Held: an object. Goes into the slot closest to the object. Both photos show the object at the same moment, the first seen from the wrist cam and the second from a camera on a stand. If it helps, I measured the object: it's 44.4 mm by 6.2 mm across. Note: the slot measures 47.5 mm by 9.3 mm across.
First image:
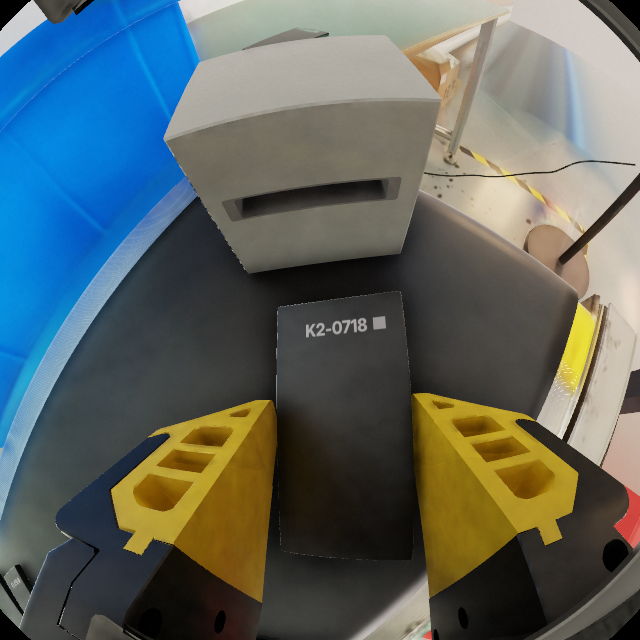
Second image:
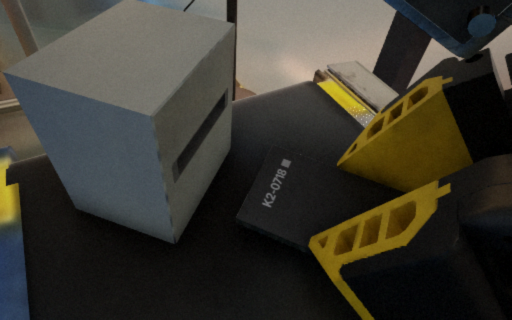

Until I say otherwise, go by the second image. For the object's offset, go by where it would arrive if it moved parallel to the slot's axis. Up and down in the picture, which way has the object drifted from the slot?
Down
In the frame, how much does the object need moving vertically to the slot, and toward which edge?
15.5 mm, toward the top edge
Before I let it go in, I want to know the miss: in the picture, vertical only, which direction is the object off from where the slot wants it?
Down
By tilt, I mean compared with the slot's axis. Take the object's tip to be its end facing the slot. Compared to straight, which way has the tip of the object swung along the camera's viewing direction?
Away from the camera
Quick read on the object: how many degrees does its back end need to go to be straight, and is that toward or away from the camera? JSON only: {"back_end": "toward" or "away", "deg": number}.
{"back_end": "away", "deg": 3}
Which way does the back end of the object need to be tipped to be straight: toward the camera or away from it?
The back end needs to be tipped away from the camera.
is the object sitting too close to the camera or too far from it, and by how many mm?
too far from the camera, 23.3 mm
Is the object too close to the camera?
No.
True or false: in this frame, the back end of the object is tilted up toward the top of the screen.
False
